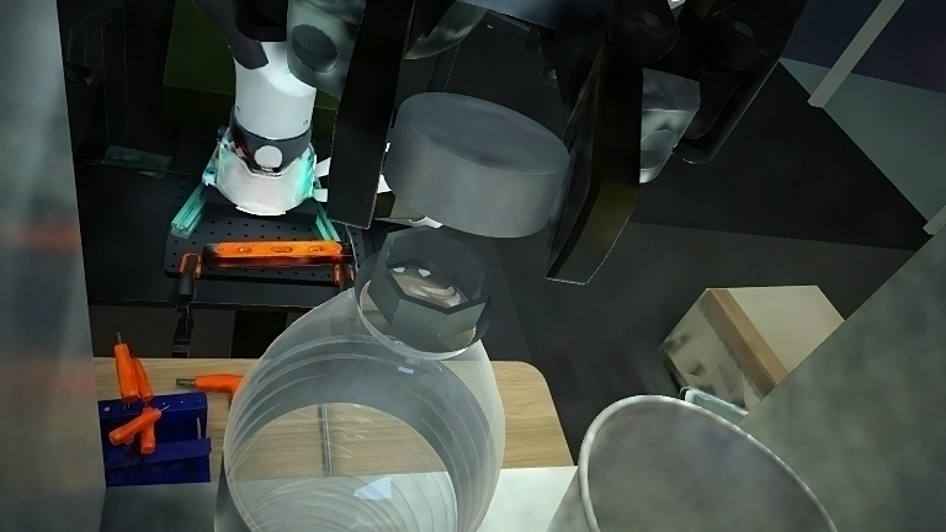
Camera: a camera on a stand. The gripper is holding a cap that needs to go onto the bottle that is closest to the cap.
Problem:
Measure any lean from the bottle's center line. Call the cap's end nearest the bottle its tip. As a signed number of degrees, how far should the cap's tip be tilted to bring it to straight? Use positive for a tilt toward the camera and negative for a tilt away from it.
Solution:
-11°
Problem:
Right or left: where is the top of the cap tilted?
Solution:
left
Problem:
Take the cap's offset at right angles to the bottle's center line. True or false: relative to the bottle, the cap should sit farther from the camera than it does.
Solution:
True
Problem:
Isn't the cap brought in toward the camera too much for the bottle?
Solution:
Yes
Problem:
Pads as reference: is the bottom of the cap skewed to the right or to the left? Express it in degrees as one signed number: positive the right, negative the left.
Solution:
-2
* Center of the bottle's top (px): (436, 266)
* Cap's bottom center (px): (466, 192)
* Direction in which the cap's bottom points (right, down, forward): [-0.29, 0.81, 0.51]
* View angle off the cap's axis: 65 deg
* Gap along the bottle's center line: 19.7 mm
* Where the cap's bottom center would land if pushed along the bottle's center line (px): (434, 274)
